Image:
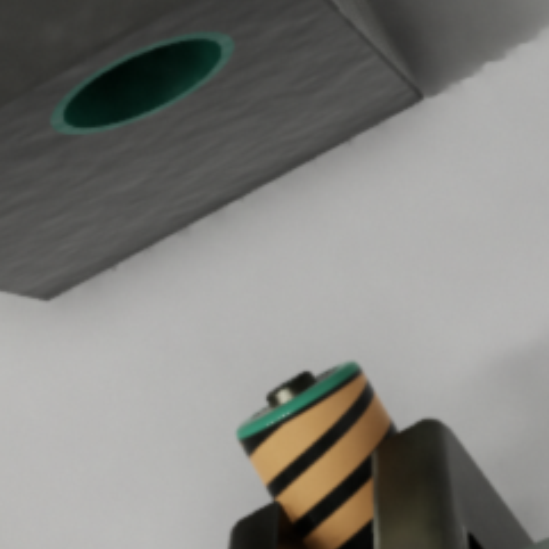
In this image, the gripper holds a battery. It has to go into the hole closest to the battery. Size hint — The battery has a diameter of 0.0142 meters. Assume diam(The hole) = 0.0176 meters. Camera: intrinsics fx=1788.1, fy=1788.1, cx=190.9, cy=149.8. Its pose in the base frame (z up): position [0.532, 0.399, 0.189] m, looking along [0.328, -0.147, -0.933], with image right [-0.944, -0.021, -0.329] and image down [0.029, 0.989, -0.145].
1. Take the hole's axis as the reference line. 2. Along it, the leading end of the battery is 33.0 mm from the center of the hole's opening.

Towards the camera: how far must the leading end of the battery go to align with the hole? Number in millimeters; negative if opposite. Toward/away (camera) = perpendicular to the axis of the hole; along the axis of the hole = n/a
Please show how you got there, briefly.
Leading end at (286, 382), hole at (143, 84)
Gap along the axis ≈ 33.0 mm
Pushed straight in, it lands at (152, 96)
Its miss has a component of 14.5 px further from the camera
Scale that way ≈ 3.09 px/mm
Offset = 14.5 / 3.09 = 4.7 mm
Answer: +4.7
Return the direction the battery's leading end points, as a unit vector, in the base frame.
[0.48, -0.85, 0.22]
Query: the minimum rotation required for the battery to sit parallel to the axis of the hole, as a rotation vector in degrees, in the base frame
[11, 6, -3]
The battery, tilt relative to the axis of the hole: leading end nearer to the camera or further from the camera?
Nearer
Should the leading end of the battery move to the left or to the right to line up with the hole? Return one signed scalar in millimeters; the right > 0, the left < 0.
-0.4
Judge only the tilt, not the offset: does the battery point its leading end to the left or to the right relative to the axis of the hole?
Left
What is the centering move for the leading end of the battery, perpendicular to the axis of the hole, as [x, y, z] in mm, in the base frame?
[-0.7, -0.3, 4.6]
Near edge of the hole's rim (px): (130, 58)
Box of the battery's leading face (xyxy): [228, 348, 344, 417]
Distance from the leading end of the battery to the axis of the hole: 4.7 mm
